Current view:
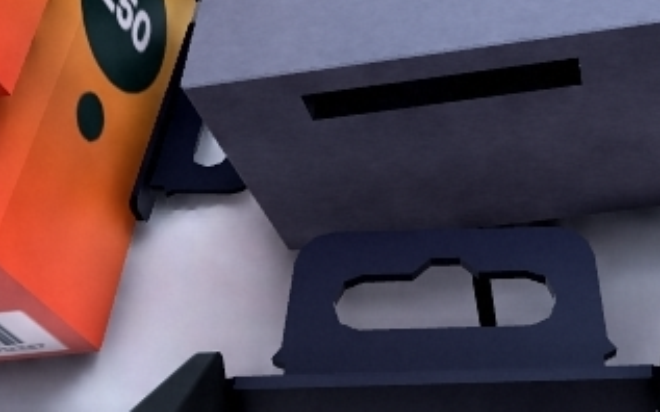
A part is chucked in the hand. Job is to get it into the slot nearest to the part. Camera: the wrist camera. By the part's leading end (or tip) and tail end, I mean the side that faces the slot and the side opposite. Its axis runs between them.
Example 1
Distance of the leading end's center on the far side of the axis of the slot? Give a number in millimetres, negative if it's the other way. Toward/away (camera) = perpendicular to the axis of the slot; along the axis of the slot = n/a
-3.1
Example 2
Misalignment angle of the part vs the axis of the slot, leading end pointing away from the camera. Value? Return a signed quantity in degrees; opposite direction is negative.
7
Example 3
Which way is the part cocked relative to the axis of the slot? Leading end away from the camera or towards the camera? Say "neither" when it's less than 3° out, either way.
Away
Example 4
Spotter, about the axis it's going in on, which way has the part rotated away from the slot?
Clockwise
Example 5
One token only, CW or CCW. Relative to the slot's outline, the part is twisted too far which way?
CW
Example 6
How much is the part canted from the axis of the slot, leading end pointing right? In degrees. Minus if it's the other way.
1
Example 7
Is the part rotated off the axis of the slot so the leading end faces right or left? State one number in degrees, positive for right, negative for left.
1
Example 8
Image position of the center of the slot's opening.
(441, 90)
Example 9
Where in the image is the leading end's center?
(445, 233)
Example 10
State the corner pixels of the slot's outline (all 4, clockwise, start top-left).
(300, 95), (578, 57), (581, 84), (313, 120)
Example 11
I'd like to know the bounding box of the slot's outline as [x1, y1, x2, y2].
[300, 57, 581, 120]
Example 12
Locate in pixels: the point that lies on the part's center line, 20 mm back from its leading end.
(445, 368)
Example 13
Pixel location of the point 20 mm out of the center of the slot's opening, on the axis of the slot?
(443, 195)
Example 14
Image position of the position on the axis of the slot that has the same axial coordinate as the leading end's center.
(444, 243)
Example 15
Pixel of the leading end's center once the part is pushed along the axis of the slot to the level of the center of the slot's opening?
(442, 78)
